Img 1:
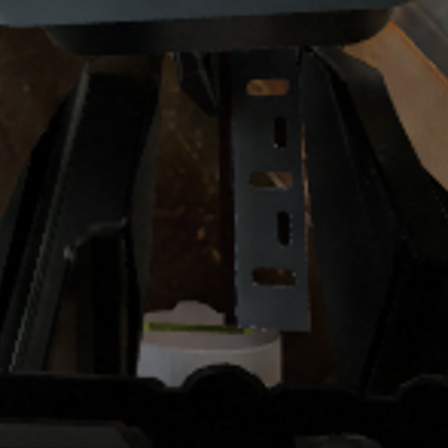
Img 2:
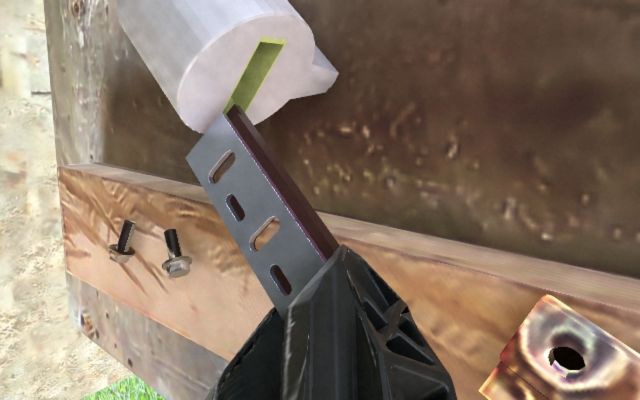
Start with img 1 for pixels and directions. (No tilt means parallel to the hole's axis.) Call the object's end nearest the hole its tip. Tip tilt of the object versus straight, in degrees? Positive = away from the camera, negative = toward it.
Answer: +5°
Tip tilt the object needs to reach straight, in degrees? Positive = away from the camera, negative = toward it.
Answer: -5°
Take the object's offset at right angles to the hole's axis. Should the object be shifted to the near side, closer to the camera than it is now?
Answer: No
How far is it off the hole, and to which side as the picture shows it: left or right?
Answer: 18.5 mm to the right
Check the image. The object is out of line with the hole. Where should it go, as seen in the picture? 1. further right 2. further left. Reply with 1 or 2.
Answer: 2
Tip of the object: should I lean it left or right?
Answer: Left.
